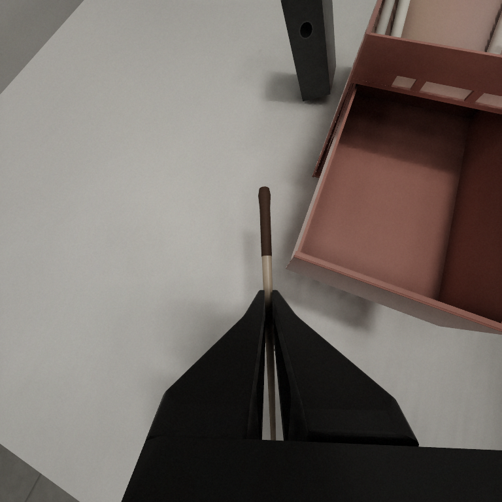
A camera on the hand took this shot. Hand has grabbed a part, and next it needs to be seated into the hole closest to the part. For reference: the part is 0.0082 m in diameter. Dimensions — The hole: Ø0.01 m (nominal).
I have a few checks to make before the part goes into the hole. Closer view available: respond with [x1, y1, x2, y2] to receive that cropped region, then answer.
[150, 0, 460, 310]
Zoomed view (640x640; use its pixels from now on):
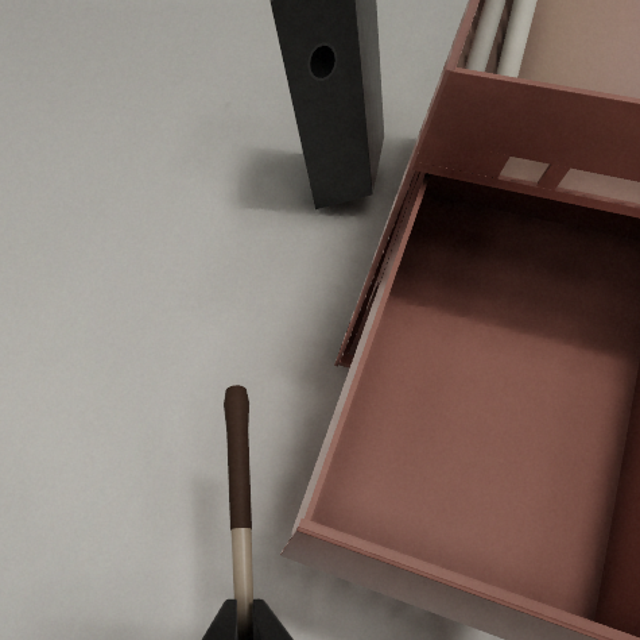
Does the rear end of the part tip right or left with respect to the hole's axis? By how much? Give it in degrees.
15° right
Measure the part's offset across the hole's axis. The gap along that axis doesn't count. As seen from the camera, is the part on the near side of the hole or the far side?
near
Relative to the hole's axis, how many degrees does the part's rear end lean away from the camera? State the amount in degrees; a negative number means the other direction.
1
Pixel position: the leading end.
(236, 390)
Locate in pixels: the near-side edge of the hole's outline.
(326, 45)
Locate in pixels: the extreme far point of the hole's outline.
(318, 77)
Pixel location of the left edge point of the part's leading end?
(224, 390)
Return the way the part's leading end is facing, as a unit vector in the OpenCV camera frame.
[-0.02, -0.98, 0.21]
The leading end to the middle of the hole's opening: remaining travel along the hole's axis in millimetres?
157 mm
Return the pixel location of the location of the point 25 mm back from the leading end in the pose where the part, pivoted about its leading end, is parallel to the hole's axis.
(217, 461)
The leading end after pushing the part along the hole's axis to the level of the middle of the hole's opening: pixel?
(323, 57)
